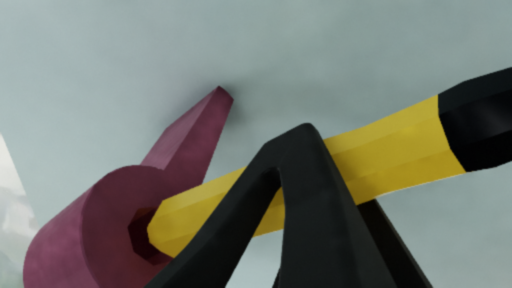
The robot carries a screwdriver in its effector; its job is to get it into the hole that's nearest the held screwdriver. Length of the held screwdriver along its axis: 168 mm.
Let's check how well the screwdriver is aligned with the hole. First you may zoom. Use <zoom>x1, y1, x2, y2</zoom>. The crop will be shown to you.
<zoom>100, 148, 240, 288</zoom>
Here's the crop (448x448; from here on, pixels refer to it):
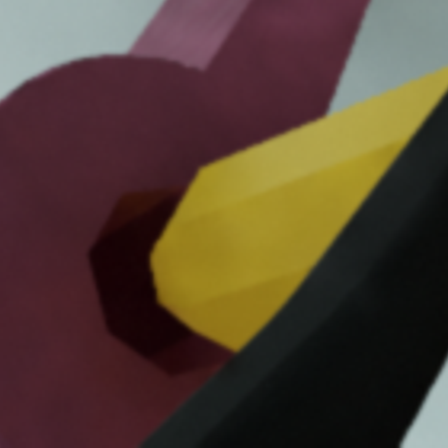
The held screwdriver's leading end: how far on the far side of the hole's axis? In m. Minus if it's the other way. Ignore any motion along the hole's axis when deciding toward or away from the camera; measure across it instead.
0.0018
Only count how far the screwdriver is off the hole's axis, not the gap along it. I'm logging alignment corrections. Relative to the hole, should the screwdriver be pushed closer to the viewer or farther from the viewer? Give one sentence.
It should be pushed closer to the viewer.
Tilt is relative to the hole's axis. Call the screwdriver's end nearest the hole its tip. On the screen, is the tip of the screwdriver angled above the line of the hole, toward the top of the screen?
Yes
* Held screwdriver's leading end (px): x=199, y=271
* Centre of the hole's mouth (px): x=178, y=277
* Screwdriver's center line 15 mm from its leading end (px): x=292, y=239
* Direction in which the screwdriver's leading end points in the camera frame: [-0.73, 0.33, 0.61]
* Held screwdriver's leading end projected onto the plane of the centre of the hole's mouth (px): x=193, y=274
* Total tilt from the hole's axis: 7°
